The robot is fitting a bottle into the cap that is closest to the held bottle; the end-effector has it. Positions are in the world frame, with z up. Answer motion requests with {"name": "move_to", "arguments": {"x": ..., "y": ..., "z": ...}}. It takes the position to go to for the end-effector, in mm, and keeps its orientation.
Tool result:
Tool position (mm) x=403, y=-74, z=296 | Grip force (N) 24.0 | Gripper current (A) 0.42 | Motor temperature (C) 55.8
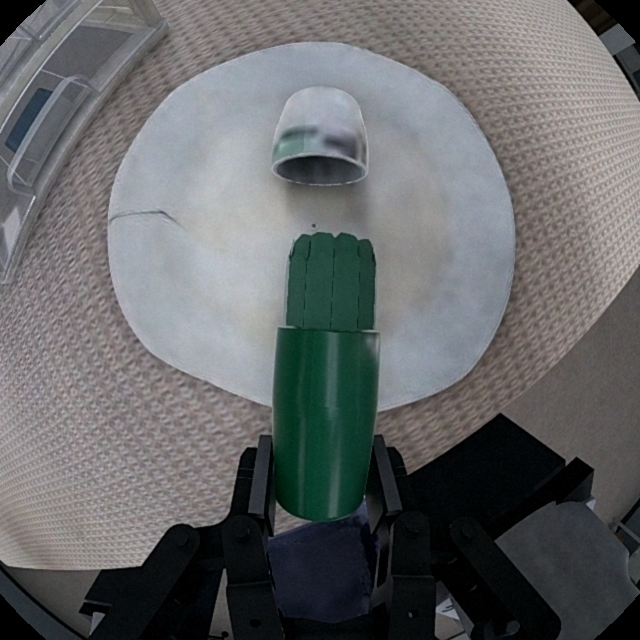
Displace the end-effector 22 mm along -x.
{"name": "move_to", "arguments": {"x": 381, "y": -74, "z": 296}}
